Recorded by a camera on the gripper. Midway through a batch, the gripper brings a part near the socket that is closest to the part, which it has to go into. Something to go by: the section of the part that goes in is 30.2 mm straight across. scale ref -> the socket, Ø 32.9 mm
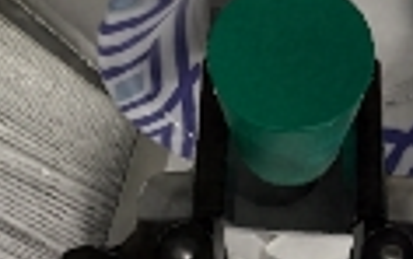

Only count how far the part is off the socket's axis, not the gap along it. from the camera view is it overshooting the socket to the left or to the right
to the right
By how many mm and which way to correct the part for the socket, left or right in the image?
3.9 mm left
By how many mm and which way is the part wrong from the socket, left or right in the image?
3.9 mm right
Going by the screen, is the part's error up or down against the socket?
The error is up on the screen.
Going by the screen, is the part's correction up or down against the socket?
The correction is down on the screen.
